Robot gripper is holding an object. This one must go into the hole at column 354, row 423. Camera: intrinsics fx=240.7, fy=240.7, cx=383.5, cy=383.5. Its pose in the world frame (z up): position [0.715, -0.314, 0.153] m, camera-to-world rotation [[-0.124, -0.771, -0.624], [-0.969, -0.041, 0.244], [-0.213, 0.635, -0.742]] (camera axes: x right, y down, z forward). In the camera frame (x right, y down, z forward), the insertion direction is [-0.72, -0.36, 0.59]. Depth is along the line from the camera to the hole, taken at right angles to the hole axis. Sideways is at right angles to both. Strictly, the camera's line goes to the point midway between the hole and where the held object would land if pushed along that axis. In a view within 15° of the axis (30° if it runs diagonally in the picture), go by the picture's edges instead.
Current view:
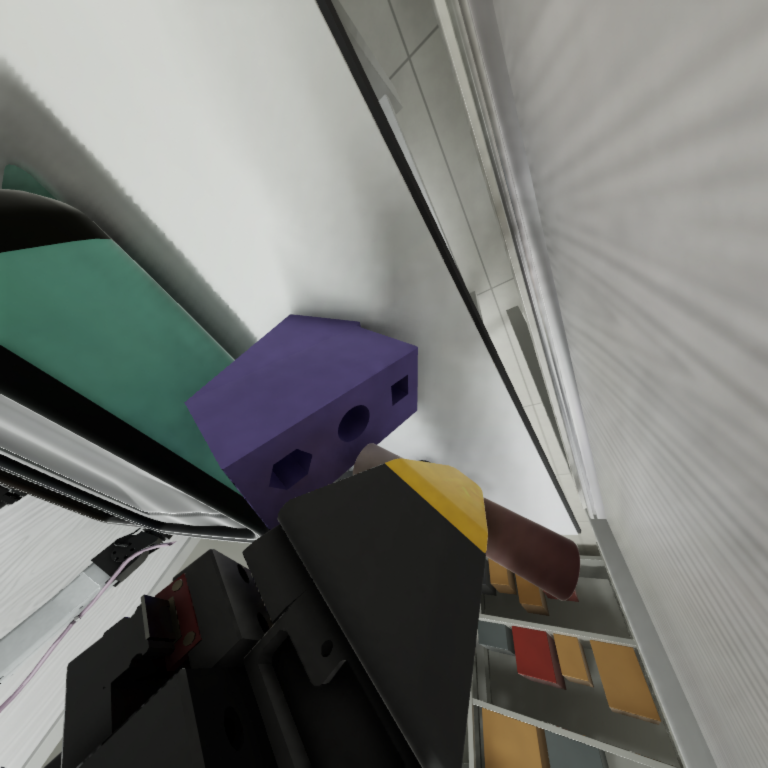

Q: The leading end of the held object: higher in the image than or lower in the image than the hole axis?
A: Lower
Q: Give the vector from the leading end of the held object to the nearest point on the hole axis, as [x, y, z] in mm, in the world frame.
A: [16.2, -3.1, -5.2]
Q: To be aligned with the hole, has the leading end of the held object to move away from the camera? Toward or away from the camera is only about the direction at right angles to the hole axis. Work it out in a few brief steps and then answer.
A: Leading end at (363, 460), hole at (354, 423)
Gap along the axis ≈ 9.0 mm
Pushed straight in, it lands at (352, 451)
Its miss has a component of 14.7 px away from the camera
Scale that way ≈ 1.14 px/mm
Offset = 14.7 / 1.14 = 12.9 mm
=> No
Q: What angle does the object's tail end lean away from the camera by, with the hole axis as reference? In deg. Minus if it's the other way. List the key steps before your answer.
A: If it were straight, the object would be seen about 59° from end-on
It's seen about 68° from end-on
Its tail end leans 68 - 59 = 9° away from the camera, so its leading end points towards the camera
=> 9
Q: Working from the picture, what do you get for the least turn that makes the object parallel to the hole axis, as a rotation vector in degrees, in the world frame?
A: [-12, 2, 4]
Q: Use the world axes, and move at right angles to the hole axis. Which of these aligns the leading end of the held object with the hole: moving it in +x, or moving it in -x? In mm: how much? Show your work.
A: Move down in the image ≈ -11.6 mm, along [-0.36, 0.48, 0.80]
Move away from the camera ≈ -12.9 mm, along [-0.93, -0.19, -0.31]
x: -11.6 × -0.36 + -12.9 × -0.93 = 16.2 mm
=> +x, 16.2 mm
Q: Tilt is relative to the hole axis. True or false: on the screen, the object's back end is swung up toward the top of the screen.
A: True
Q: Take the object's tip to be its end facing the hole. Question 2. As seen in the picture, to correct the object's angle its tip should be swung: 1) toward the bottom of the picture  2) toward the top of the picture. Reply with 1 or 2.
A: 2
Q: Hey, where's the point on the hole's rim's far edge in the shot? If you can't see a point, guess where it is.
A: (363, 431)
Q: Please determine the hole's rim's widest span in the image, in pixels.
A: 42 px
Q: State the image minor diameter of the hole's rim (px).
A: 25 px
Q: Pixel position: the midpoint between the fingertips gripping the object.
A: (463, 493)
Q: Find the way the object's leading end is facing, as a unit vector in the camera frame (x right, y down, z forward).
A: [-0.85, -0.31, 0.42]
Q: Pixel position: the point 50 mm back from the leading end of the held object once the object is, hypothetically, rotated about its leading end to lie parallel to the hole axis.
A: (450, 532)
